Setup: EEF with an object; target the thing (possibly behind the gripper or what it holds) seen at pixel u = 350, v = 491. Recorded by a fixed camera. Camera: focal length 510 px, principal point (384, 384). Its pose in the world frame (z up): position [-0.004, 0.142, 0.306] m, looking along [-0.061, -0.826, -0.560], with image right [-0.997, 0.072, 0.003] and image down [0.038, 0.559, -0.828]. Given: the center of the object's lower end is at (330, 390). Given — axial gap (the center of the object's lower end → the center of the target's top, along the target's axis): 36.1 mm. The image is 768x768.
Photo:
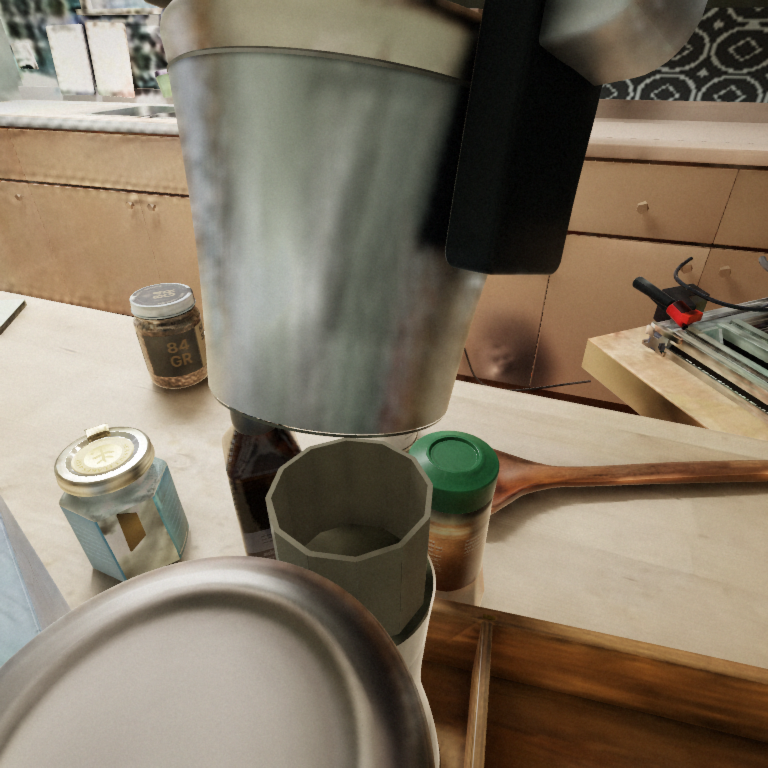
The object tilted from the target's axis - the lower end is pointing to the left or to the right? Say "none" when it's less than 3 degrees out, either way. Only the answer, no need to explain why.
left
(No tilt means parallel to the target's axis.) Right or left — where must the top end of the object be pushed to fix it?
It must be pushed to the left.
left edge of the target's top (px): (265, 497)
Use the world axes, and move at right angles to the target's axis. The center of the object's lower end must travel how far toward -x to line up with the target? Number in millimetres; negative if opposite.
+2.9
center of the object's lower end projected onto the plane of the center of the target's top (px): (339, 510)
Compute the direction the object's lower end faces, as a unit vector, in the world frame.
[0.15, 0.28, -0.95]
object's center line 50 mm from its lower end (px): (359, 126)
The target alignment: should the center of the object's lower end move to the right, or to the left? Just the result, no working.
right
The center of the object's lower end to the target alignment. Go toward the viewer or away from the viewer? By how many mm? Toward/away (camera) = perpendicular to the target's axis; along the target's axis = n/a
away, 6.0 mm
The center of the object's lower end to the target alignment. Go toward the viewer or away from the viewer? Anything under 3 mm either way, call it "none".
away
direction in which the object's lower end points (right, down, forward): [-0.13, 0.95, 0.29]
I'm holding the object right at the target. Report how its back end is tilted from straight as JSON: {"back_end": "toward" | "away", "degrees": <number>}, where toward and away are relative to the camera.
{"back_end": "away", "degrees": 16}
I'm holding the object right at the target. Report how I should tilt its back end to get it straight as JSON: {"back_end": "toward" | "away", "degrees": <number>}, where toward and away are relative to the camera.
{"back_end": "toward", "degrees": 16}
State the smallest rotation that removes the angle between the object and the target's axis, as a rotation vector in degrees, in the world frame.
[-16, 9, 0]
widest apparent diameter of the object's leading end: 241 px
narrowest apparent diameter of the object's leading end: 77 px
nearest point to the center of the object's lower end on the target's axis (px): (344, 373)
